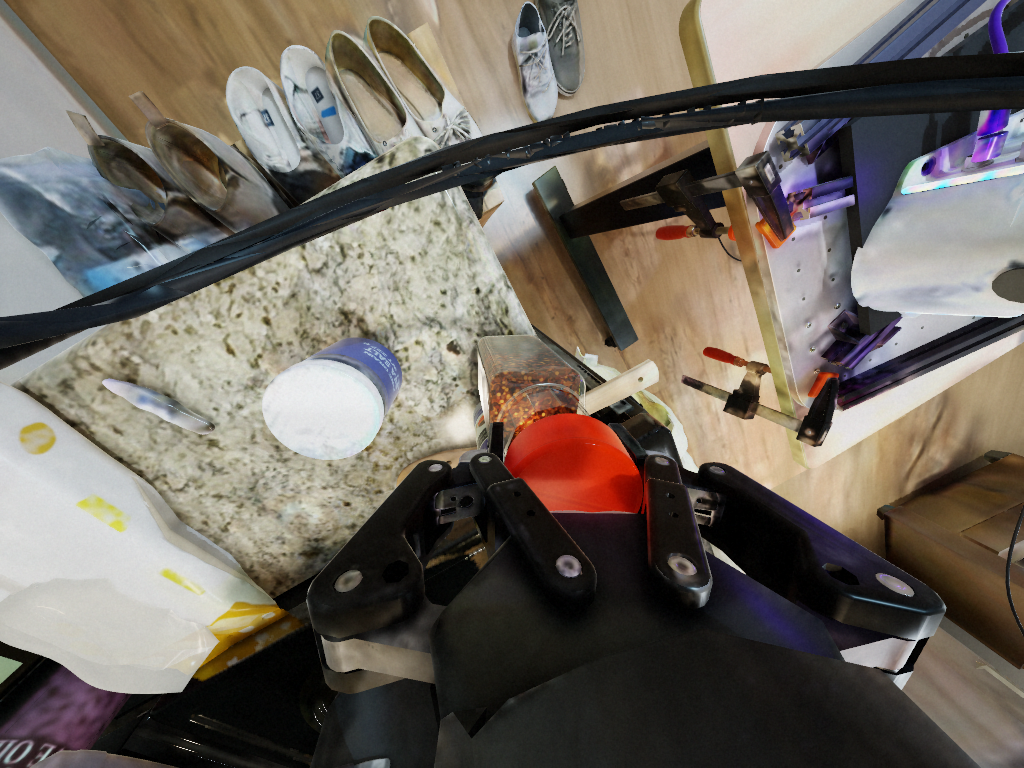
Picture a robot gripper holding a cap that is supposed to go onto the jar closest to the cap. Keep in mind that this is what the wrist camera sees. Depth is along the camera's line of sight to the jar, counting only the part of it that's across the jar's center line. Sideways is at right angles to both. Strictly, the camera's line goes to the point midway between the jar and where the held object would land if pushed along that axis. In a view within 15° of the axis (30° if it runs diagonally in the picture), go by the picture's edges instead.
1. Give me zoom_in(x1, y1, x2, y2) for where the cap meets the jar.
zoom_in(450, 340, 680, 570)
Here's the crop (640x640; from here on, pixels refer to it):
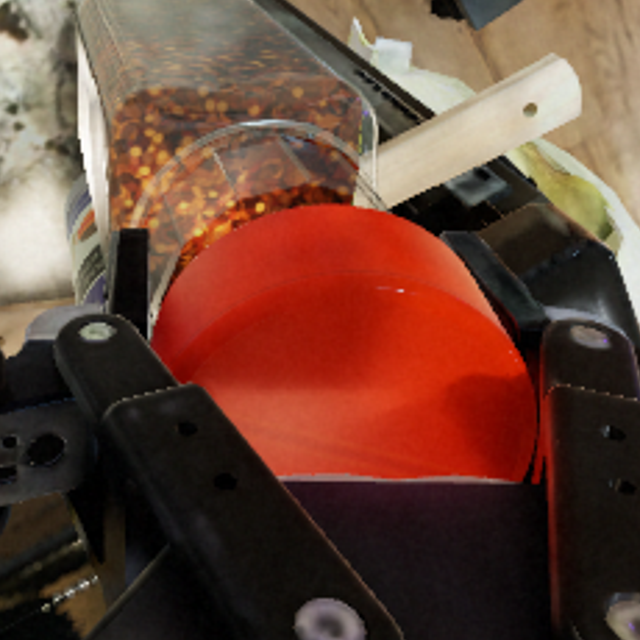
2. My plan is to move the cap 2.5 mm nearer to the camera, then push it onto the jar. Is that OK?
No. Tilt the cap's back end 9 degrees to the right and 5 degrees further from the camera, pivoting on its leading end. Then make that move, and guide it straight on.
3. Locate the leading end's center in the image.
[317, 354]
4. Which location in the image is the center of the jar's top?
[289, 302]
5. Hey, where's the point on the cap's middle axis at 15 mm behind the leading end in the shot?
[334, 416]
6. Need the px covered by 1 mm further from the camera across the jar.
4.5
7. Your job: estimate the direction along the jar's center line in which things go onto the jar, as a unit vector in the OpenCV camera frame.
[-0.17, -0.36, 0.92]
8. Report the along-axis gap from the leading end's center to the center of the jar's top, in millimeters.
12.3
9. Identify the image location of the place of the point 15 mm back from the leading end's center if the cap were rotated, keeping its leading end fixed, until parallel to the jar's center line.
[351, 416]
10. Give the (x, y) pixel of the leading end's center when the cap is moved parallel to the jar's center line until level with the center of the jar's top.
[295, 312]
